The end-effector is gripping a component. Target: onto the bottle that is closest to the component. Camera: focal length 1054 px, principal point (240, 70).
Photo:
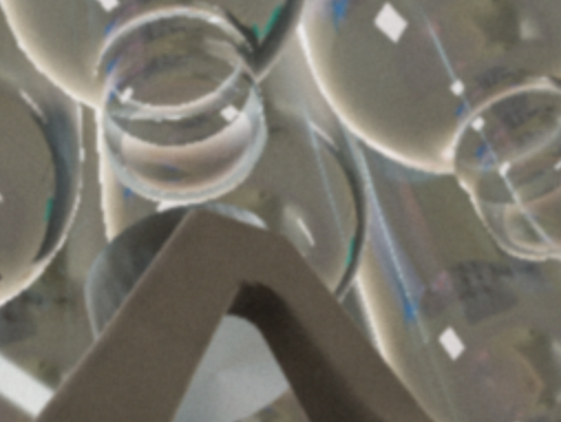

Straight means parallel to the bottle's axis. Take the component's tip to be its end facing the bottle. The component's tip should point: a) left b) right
b
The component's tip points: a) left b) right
a
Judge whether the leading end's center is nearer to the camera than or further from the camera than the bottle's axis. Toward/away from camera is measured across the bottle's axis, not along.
Further
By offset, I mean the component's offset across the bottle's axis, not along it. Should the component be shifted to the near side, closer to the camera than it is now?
Yes
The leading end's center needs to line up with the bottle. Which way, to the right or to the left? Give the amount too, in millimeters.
Right, 4.0 mm
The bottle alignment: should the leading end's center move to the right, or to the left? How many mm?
Right, 4.0 mm
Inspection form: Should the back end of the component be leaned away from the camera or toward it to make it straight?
The back end should be leaned 5° toward the camera.
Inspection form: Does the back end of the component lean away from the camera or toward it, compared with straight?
The back end leans 5° away from the camera.
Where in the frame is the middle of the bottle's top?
(187, 143)
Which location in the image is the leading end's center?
(181, 274)
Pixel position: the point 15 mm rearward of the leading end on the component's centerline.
(211, 358)
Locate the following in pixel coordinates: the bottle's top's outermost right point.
(267, 129)
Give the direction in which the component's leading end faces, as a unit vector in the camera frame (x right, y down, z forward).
[-0.30, -0.60, 0.74]
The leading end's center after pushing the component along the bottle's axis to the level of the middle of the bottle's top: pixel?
(169, 193)
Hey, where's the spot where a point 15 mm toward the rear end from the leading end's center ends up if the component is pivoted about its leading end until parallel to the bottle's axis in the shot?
(194, 356)
